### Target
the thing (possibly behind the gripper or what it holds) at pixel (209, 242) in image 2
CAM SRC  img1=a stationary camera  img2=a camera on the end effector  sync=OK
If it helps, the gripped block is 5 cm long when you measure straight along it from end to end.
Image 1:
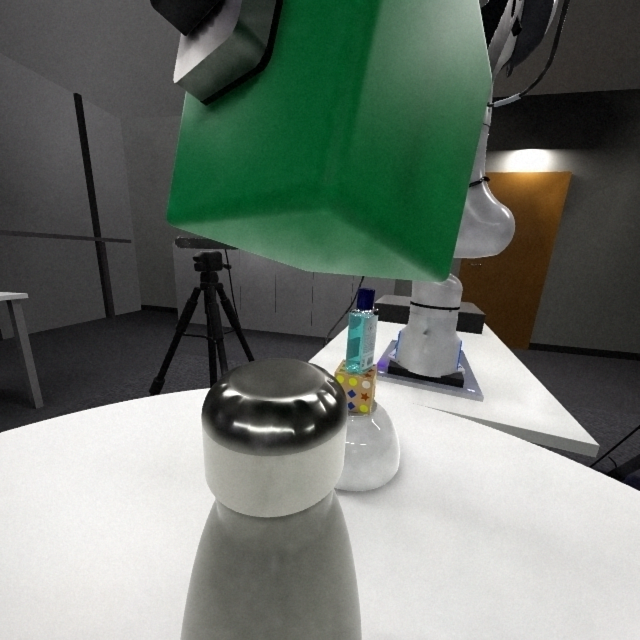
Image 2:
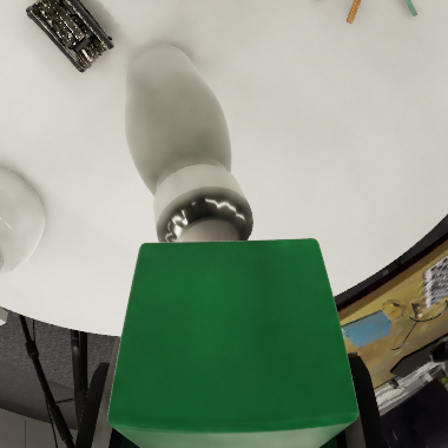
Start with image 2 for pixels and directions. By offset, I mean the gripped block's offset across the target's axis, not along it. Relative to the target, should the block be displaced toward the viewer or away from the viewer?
Away from the viewer

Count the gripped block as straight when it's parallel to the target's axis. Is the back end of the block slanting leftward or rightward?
It slants leftward.

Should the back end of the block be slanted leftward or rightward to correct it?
It should be slanted rightward.

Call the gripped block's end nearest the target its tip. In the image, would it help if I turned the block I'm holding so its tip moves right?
No
